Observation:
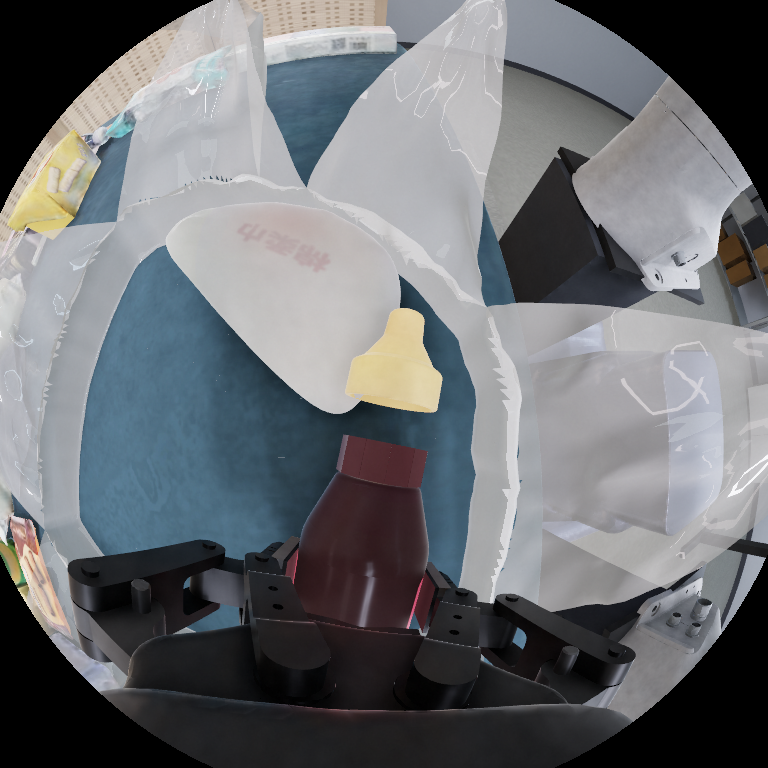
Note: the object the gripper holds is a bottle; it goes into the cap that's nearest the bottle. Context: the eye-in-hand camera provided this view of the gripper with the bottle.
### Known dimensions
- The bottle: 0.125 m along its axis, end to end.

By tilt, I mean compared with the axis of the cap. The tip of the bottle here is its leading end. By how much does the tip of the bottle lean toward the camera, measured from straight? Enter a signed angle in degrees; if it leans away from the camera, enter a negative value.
-3.4°
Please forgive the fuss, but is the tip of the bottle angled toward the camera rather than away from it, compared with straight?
No
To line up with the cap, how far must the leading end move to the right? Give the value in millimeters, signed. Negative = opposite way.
-1.6
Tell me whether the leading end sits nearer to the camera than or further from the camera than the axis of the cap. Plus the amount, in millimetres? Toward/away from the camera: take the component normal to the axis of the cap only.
Hard to tell from this view: somewhere between 13.0 mm nearer and 7.0 mm further. I'd look again from closer, or from another side.
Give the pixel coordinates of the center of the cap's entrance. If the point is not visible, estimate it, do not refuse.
(390, 403)
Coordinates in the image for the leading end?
(386, 443)
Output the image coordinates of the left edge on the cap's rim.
(349, 395)
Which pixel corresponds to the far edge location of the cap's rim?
(390, 406)
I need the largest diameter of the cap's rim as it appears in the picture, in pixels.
83 px
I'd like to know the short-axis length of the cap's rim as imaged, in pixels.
8 px
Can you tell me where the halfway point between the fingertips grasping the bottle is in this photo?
(357, 571)
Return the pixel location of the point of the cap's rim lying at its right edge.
(431, 411)
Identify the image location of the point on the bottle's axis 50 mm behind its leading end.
(363, 551)
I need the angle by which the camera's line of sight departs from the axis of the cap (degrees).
84.5°
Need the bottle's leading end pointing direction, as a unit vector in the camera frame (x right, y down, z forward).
[0.20, -0.96, 0.22]
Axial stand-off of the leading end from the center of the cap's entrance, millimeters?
18.0 mm
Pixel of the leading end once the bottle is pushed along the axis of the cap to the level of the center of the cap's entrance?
(394, 402)
